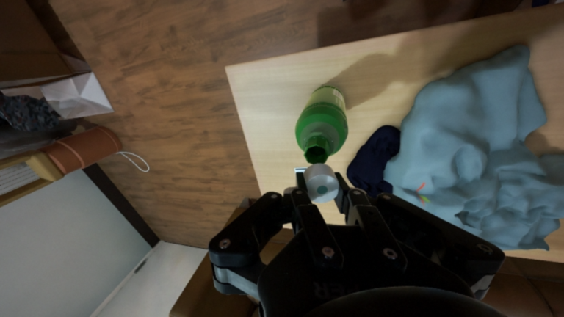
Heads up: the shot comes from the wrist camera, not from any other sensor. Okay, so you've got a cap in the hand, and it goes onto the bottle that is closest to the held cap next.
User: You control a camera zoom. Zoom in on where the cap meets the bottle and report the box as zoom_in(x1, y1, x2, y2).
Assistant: zoom_in(260, 120, 360, 220)
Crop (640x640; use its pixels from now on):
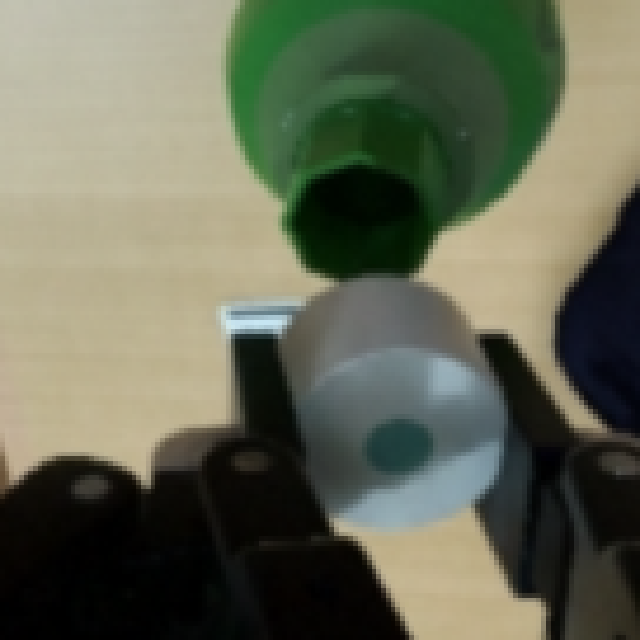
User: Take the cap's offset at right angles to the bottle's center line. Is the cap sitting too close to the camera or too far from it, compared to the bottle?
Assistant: Too far
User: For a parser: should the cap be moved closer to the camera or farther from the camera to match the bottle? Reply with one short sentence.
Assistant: It should be moved closer to the camera.
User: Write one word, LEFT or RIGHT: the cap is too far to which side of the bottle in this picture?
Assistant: RIGHT
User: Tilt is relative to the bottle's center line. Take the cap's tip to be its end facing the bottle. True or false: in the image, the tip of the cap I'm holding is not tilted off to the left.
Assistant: False
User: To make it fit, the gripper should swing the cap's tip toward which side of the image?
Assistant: Right
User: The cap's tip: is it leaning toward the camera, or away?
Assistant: away
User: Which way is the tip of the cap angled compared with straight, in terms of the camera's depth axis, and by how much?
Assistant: Away from the camera, 6°
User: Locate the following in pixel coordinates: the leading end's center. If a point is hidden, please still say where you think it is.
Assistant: (373, 360)
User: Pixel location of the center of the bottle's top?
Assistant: (359, 224)
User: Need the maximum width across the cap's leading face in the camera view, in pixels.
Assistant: 204 px
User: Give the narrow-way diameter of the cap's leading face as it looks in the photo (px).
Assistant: 167 px
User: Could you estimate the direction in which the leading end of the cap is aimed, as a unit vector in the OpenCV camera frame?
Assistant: [0.02, -0.46, 0.89]
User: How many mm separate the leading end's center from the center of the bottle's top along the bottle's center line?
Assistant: 15.8 mm
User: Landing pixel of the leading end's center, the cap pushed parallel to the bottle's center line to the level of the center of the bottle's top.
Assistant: (382, 301)
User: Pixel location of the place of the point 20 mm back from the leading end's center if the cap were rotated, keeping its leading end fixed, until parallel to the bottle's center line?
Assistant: (360, 450)
